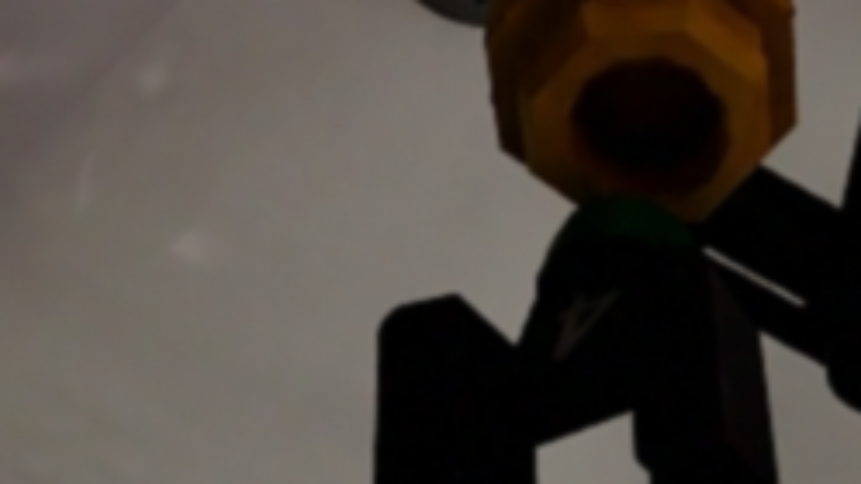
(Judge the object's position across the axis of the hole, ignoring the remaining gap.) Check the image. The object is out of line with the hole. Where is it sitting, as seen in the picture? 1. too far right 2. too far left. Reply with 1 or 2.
2
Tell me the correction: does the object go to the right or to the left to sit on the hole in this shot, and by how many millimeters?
To the right, 2.2 millimeters
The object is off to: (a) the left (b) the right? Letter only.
a
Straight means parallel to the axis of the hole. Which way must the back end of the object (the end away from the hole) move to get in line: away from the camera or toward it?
Away from the camera
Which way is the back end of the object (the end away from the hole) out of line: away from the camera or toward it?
Toward it
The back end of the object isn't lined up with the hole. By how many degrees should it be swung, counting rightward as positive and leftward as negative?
+9°
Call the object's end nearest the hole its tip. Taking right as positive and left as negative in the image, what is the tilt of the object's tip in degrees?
9°
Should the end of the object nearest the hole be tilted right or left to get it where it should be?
left
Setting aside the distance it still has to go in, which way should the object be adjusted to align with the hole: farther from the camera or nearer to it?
Nearer
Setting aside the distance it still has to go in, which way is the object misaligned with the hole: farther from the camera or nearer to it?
Farther
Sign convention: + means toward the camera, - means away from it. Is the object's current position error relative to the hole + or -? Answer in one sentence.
The error is -.
